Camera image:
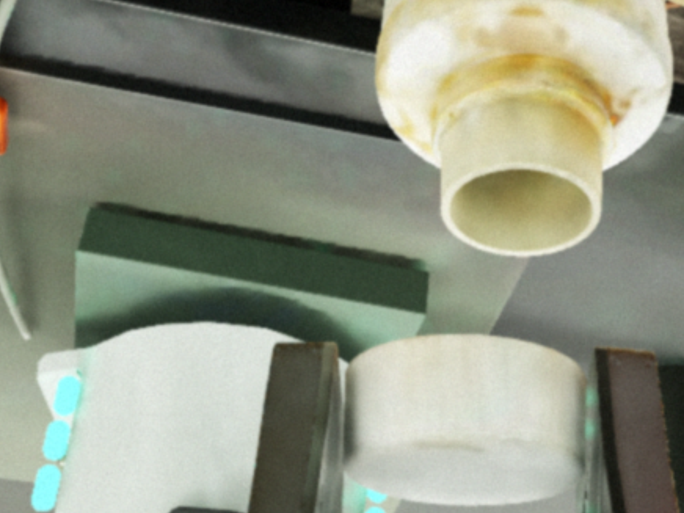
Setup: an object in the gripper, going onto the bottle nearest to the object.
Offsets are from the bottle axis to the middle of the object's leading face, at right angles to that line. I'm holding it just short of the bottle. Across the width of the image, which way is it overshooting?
To the left.

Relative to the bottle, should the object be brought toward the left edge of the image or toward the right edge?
It should be brought toward the right edge.

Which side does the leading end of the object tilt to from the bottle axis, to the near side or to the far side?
near side

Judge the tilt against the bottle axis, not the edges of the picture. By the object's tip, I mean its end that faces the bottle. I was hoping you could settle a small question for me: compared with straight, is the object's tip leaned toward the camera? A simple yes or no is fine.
Yes

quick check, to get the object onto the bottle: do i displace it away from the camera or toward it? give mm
away from the camera, 9.6 mm

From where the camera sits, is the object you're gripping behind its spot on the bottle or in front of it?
In front

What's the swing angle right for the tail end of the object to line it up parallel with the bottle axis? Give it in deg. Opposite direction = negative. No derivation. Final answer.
-0.5

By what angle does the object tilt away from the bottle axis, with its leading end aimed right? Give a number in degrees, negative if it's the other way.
-0.5

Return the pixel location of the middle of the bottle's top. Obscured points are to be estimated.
(520, 213)

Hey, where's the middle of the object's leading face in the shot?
(465, 377)

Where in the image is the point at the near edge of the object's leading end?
(464, 331)

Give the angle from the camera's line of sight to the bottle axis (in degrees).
54.7

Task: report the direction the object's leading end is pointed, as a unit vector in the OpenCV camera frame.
[0.02, -0.88, 0.47]

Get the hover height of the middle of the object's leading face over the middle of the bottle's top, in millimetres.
29.5

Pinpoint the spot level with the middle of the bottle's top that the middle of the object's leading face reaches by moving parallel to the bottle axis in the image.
(473, 168)
